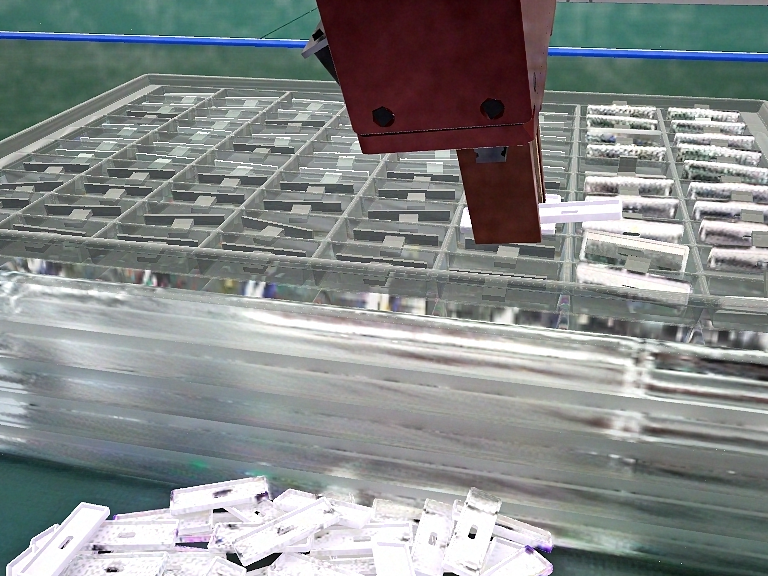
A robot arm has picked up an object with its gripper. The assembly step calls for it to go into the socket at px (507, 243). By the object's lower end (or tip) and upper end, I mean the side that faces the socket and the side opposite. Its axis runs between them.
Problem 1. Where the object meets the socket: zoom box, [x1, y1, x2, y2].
[280, 10, 740, 470]
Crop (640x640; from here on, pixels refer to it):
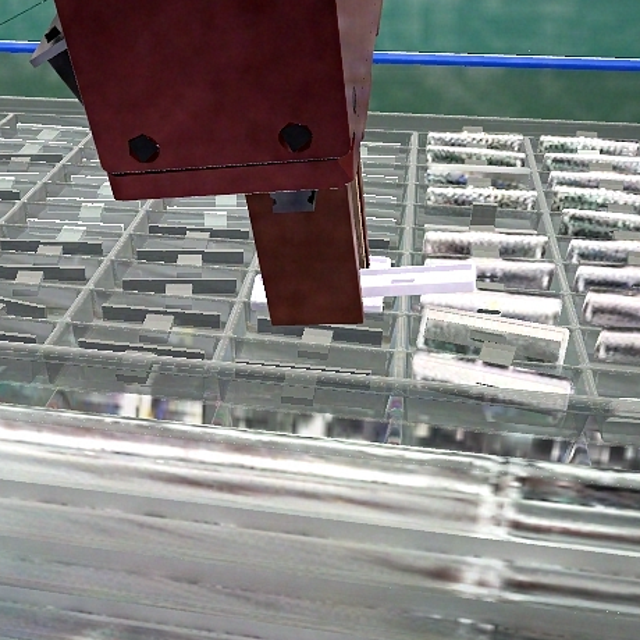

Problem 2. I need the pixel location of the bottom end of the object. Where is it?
(402, 286)

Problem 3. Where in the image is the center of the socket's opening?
(315, 324)

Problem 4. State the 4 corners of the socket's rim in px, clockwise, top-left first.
(243, 301), (397, 314), (395, 349), (231, 334)

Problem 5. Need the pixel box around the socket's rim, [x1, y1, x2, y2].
[231, 301, 397, 349]

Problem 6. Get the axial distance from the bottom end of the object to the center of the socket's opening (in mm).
9.9

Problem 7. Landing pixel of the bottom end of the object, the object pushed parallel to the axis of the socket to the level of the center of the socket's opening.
(399, 321)

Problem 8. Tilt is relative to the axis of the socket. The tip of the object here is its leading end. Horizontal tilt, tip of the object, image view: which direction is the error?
Right

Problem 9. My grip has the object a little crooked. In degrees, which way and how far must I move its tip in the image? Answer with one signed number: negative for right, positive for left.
9°

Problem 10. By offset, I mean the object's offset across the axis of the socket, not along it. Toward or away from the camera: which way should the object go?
Toward the camera

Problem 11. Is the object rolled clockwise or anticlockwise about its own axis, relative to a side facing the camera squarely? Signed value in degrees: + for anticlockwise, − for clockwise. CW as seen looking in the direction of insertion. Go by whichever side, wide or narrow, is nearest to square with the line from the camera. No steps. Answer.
-6

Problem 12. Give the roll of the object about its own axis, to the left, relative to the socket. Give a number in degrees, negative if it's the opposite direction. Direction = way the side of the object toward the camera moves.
3

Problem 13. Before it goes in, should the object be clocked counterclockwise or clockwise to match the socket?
counterclockwise

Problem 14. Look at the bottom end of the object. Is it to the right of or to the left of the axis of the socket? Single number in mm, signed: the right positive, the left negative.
21.2

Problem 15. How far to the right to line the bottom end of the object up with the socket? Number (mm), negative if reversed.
-21.2
